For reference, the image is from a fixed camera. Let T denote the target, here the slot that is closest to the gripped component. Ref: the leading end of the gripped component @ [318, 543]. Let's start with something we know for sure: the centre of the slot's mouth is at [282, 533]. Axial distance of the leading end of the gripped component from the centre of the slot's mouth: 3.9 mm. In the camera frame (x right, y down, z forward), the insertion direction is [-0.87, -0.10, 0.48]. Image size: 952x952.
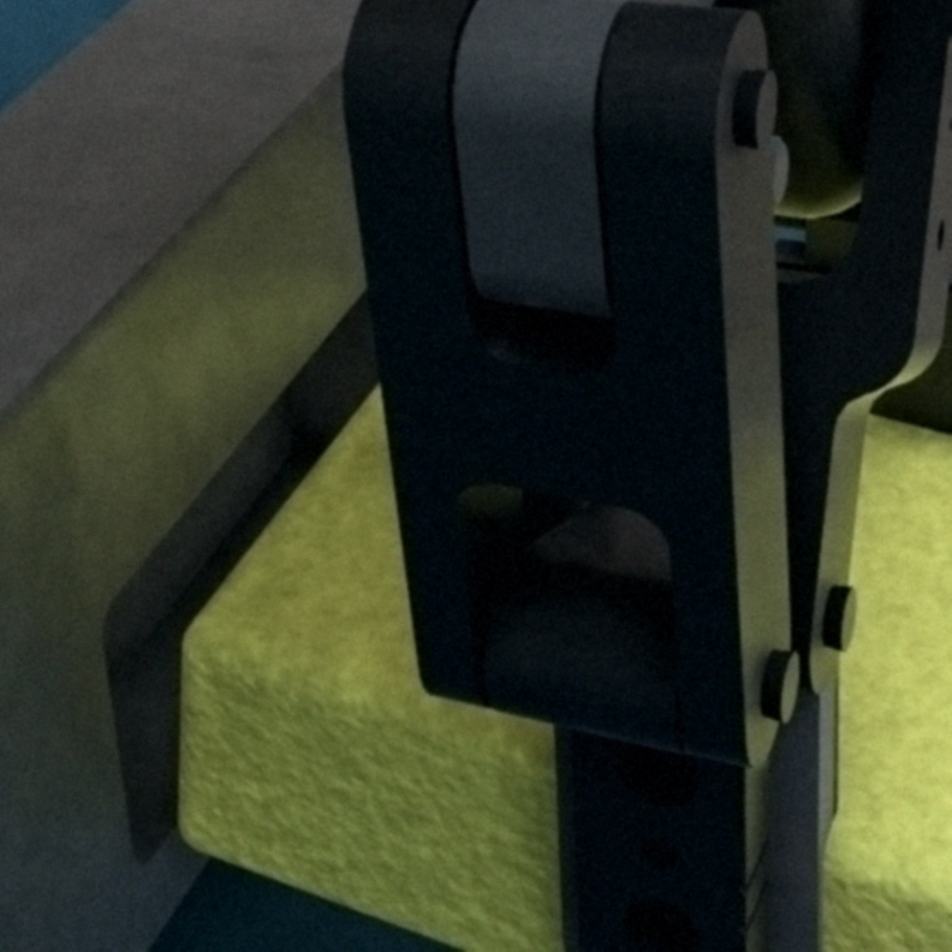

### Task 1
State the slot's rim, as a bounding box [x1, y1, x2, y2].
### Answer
[98, 240, 423, 880]
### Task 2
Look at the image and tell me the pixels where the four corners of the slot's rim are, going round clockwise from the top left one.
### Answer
[405, 240], [423, 469], [137, 880], [98, 616]
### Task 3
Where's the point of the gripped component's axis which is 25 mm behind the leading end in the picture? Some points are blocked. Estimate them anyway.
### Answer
[549, 614]
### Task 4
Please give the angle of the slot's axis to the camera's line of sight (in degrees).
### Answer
67.2
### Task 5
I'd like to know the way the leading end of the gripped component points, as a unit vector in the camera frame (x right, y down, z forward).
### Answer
[-0.88, -0.21, 0.42]
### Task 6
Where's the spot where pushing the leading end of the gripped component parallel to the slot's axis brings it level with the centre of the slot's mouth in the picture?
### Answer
[284, 536]
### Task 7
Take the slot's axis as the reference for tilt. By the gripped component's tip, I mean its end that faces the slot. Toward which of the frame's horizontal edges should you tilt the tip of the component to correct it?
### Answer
Toward the bottom edge
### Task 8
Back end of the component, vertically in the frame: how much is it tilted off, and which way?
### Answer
5.7°, down
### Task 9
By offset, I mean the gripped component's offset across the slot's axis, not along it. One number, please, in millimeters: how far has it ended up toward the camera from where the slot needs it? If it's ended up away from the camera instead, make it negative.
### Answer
-1 mm
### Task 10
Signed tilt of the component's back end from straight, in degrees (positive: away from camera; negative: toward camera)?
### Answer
+4.7°
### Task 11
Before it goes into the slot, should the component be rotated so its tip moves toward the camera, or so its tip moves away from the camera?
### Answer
It should be rotated so its tip moves away from the camera.
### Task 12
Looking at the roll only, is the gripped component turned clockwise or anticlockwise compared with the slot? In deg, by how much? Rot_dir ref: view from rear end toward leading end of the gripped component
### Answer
1.3° clockwise
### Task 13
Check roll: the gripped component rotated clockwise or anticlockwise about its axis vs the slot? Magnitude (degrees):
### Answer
1.3° clockwise
